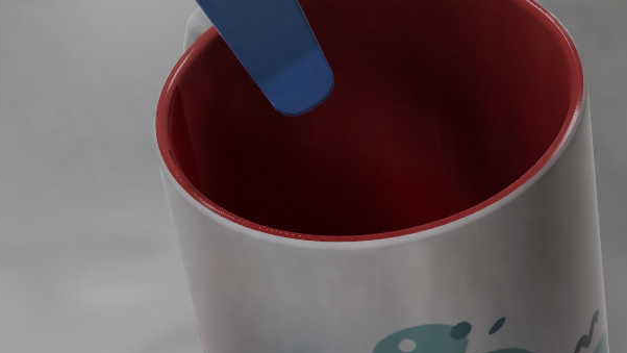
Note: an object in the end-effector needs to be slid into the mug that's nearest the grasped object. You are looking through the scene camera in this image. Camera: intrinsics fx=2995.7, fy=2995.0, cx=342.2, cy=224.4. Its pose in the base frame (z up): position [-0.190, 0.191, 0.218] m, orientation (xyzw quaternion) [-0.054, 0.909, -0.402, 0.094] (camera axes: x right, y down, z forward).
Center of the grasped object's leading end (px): (310, 102)
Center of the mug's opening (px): (368, 96)
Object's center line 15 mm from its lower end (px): (277, 47)
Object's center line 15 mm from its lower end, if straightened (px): (299, 40)
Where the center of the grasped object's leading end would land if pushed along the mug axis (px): (311, 105)
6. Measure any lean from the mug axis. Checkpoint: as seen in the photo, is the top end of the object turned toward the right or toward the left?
left
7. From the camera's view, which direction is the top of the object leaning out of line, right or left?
Left
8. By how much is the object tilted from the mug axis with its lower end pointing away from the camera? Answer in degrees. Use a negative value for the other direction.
1
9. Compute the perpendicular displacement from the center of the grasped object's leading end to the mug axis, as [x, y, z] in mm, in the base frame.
[-10.5, -3.0, 0.0]
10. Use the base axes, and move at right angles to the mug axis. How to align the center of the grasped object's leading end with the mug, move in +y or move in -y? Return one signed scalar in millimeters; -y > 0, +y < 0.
3.0
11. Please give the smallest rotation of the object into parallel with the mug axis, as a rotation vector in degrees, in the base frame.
[5, -16, 0]
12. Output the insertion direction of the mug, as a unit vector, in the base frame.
[0.00, 0.00, -1.00]
